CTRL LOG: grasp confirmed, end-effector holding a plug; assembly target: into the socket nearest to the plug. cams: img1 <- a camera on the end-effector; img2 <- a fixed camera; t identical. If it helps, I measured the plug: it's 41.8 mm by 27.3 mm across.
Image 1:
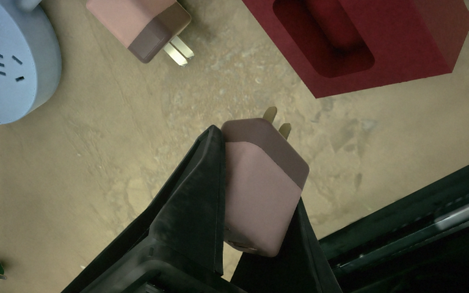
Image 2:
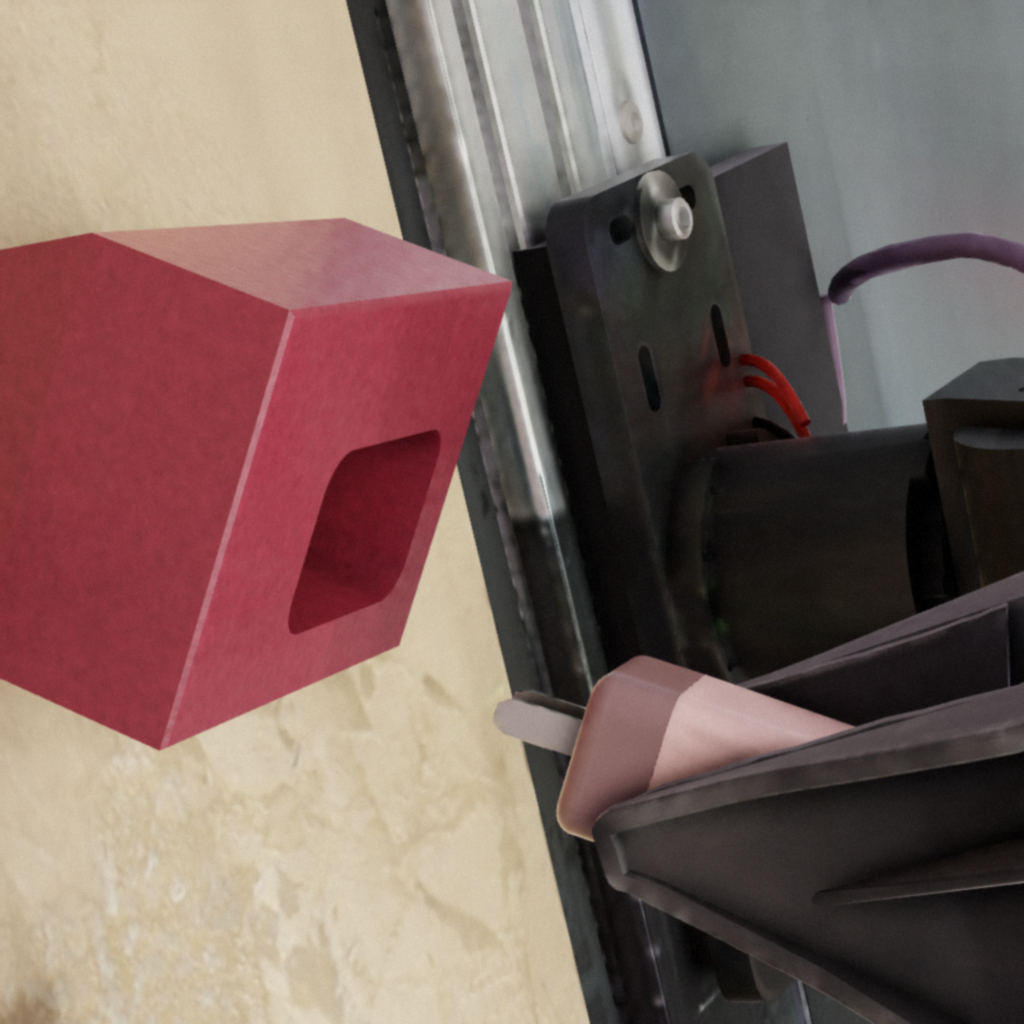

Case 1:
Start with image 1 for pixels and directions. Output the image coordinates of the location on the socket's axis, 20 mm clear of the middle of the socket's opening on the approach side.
(303, 65)

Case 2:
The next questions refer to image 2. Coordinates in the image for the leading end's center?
(503, 706)

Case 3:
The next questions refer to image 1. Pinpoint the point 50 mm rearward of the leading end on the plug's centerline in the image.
(240, 210)

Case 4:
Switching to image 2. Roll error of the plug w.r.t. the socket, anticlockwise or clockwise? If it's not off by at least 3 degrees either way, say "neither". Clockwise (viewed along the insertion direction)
Clockwise

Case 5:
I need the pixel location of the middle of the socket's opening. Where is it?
(367, 529)

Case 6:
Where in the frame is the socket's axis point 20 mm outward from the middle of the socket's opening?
(475, 574)

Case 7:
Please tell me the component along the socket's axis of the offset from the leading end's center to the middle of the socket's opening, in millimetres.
25.8 mm

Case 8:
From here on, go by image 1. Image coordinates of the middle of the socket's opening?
(322, 34)

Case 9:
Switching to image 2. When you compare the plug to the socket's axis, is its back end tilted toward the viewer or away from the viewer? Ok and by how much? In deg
Away, 6 degrees

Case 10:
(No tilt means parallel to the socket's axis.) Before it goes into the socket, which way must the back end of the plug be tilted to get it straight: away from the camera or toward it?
The back end must be tilted 6° toward the camera.

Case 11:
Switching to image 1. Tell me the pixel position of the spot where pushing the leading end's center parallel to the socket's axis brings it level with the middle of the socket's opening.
(303, 78)

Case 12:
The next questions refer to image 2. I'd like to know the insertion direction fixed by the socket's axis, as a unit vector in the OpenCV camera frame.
[-0.89, -0.36, 0.29]

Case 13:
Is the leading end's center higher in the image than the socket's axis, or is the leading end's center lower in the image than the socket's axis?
Lower

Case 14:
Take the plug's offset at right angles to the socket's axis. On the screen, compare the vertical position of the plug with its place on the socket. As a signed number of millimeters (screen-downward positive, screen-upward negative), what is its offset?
+18.4 mm

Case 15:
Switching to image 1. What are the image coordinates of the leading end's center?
(280, 115)

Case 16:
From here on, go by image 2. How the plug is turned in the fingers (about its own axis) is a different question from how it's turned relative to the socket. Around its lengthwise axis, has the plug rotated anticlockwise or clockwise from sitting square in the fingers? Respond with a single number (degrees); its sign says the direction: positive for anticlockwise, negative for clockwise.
-12

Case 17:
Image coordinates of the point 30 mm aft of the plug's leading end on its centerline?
(671, 762)

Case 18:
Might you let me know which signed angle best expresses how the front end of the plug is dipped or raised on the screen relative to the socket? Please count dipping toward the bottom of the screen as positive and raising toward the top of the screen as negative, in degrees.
+5°

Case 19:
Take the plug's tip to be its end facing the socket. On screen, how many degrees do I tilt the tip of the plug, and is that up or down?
5°, up

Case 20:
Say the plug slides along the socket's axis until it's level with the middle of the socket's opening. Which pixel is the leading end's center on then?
(370, 650)

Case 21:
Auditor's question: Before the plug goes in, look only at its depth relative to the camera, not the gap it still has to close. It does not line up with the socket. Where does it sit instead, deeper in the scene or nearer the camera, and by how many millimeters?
Deeper in the scene, 25.9 mm

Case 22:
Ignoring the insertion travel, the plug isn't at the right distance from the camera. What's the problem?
It's too far from the camera.

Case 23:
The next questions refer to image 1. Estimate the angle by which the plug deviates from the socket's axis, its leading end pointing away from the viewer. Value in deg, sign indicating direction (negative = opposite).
-1
